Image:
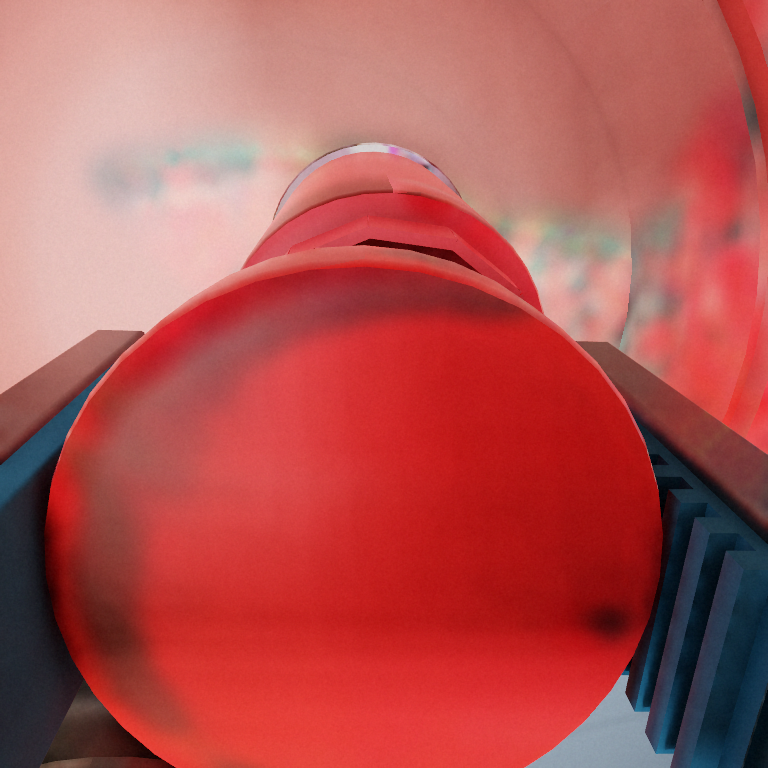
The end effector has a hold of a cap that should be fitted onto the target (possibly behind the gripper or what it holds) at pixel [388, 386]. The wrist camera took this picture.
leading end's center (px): (359, 506)
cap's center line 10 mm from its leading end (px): (359, 565)
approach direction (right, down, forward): [-0.04, -0.40, 0.92]
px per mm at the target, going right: 7.6
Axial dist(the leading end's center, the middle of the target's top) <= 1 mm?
no
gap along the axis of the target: 27 mm
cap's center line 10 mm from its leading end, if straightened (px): (359, 579)
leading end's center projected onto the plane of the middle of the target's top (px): (357, 388)
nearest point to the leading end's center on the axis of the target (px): (401, 503)
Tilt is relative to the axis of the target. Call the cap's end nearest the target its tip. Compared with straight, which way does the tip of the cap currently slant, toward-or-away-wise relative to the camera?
Away from the camera
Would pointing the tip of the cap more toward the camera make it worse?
No
